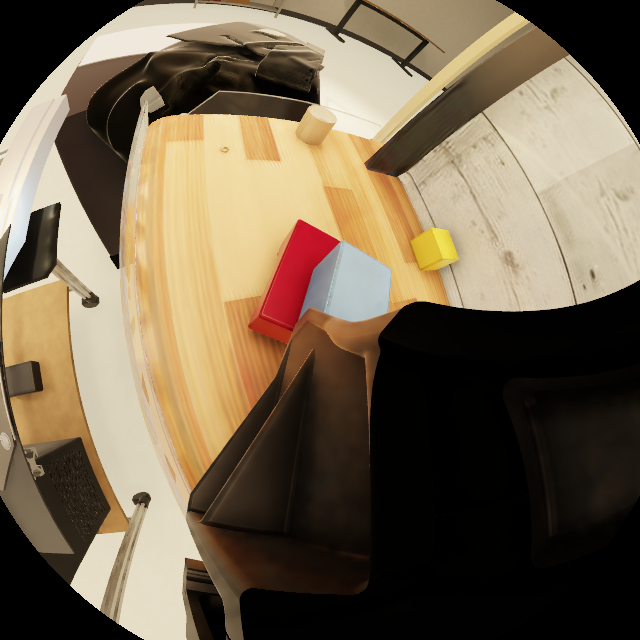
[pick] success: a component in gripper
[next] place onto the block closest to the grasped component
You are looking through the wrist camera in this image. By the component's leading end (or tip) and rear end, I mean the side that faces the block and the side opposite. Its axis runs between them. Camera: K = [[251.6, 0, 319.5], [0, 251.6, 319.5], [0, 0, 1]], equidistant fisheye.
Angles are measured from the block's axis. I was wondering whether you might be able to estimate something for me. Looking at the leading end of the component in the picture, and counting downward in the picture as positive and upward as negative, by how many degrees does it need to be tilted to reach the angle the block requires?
-5°

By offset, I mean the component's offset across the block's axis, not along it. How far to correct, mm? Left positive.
7.0 mm

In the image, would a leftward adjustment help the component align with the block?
Yes

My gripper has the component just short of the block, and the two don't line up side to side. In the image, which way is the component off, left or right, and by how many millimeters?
Right, 7.0 mm

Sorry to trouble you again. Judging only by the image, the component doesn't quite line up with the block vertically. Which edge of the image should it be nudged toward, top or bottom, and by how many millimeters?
Top, 30.2 mm

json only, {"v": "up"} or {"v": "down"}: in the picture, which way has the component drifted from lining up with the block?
{"v": "down"}

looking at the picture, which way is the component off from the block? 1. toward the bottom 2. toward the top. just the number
1
